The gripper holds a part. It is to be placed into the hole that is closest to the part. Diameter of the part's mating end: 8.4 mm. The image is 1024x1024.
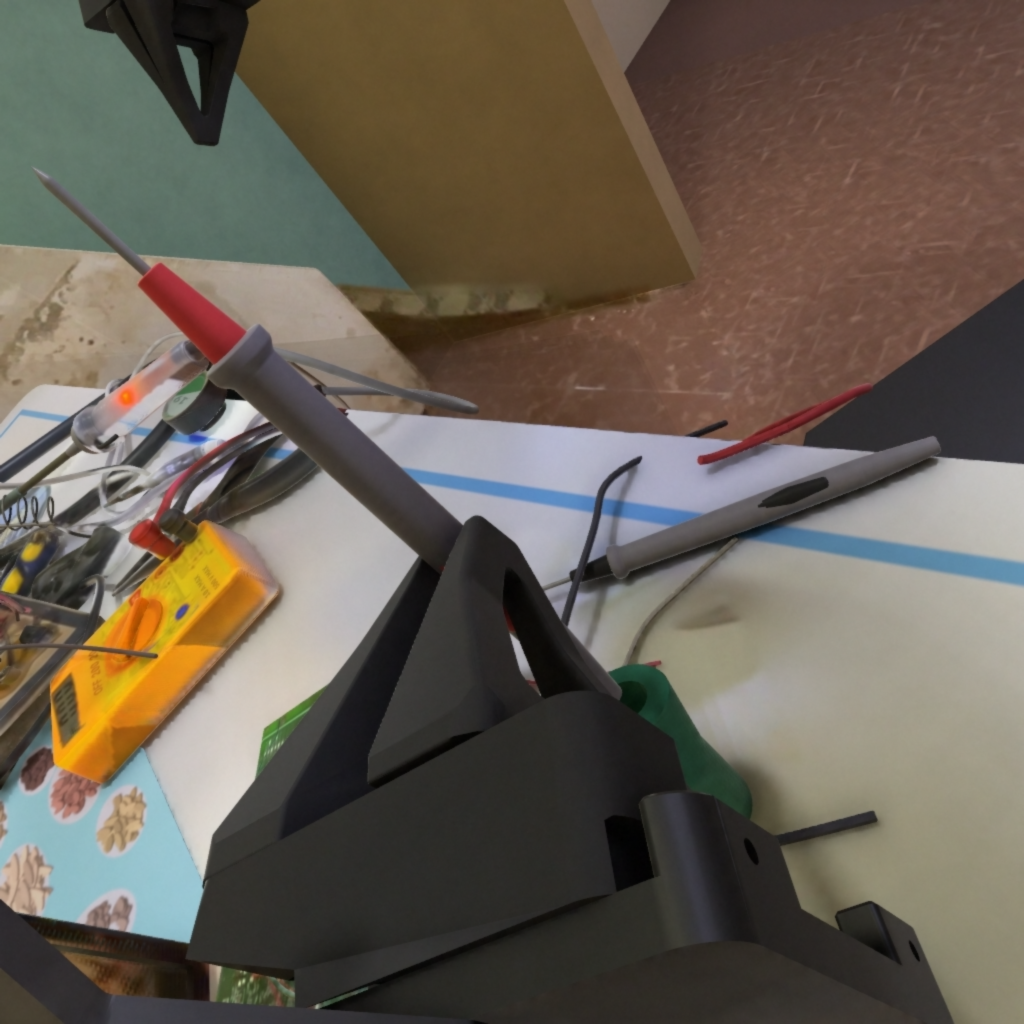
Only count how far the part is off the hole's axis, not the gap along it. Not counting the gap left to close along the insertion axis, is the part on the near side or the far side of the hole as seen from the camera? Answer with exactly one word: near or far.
near
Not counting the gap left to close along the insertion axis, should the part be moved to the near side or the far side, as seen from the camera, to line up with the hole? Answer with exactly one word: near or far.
far
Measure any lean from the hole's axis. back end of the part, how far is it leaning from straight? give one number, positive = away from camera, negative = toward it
-2°
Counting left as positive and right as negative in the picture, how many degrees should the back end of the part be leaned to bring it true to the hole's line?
-12°
